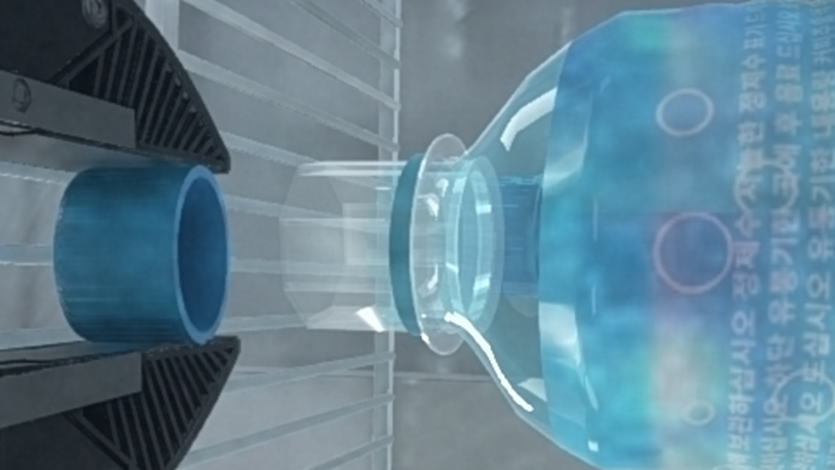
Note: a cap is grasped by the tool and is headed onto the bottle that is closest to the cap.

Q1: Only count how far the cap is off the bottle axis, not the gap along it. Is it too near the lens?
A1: No
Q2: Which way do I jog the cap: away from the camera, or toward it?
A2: toward
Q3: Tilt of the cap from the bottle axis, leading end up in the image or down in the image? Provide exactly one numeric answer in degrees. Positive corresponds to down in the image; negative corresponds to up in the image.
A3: -1.3
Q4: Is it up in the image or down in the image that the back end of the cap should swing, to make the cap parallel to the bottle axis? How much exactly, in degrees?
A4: Up, 1.3°
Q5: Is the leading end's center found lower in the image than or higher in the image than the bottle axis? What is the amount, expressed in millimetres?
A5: Lower, 2 mm
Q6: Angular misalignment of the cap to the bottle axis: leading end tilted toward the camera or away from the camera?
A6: Away
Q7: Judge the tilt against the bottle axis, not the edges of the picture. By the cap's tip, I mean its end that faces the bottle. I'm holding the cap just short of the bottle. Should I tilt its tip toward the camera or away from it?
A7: Toward the camera.
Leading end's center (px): [204, 255]
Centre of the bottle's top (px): [316, 243]
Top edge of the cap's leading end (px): [203, 164]
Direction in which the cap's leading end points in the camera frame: [1.00, -0.01, 0.03]
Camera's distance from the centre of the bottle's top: 15.4 cm
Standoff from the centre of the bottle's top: 30 mm
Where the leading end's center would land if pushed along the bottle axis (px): [363, 257]
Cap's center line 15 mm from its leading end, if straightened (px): [128, 253]
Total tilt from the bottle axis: 13.0°
